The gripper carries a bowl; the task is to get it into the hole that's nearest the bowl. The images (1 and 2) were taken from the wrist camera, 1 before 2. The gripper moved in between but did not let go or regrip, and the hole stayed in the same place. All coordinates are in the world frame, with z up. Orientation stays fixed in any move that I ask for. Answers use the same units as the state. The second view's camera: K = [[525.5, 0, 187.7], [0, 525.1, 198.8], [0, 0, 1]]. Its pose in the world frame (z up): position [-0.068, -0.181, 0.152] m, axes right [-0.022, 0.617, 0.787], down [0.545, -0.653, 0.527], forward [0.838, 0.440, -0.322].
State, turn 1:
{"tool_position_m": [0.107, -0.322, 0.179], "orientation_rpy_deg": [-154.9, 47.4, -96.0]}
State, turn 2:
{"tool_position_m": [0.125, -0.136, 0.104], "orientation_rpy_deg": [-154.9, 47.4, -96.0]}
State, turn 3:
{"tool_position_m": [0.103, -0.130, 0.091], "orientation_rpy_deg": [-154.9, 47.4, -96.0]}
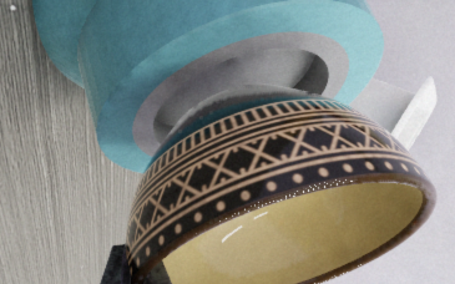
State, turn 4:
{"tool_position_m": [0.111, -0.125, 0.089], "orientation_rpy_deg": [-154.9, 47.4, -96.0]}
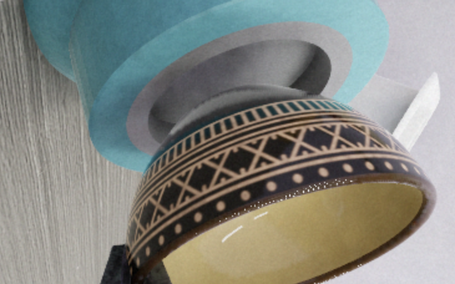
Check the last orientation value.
[-154.9, 47.4, -96.0]
